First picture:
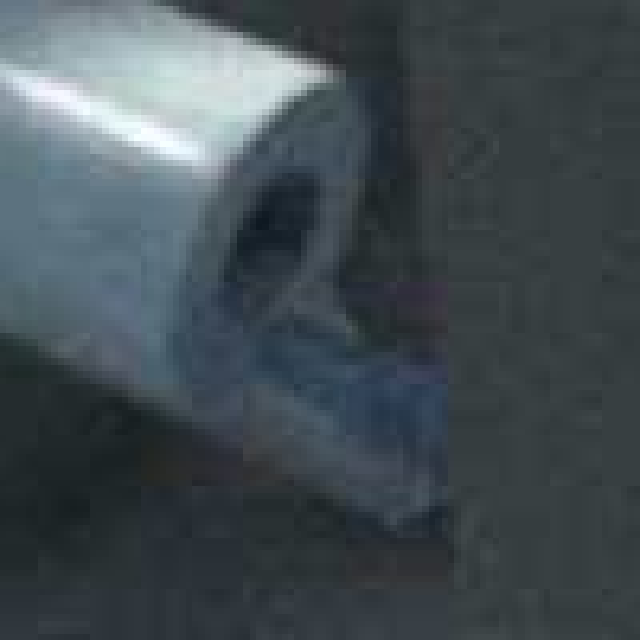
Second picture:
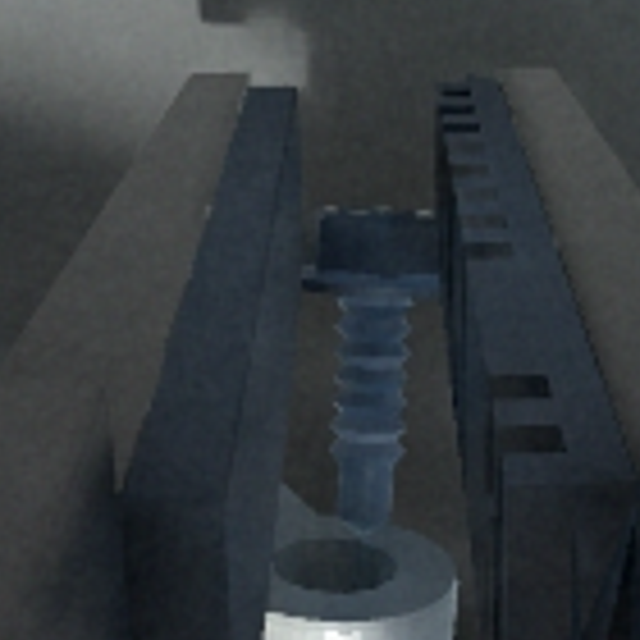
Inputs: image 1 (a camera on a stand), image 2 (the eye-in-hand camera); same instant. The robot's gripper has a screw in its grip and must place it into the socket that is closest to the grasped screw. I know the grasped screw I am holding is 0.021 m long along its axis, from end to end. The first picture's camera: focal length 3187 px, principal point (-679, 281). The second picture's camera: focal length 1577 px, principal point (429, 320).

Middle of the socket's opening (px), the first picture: (270, 243)
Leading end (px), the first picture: (249, 329)
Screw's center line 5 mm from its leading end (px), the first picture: (351, 387)
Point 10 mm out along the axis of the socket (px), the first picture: (486, 337)
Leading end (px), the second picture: (362, 539)
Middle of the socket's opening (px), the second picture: (333, 564)
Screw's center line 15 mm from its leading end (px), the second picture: (374, 304)
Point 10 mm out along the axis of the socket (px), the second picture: (343, 410)
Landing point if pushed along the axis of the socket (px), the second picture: (362, 540)
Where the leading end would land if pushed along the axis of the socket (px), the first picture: (248, 329)
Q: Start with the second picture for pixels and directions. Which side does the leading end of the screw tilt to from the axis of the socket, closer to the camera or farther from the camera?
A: Closer
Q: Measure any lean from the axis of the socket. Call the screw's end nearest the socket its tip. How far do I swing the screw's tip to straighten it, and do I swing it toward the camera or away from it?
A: 9°, away from the camera
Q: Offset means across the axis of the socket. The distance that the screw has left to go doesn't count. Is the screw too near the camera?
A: No
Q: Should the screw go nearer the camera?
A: Yes
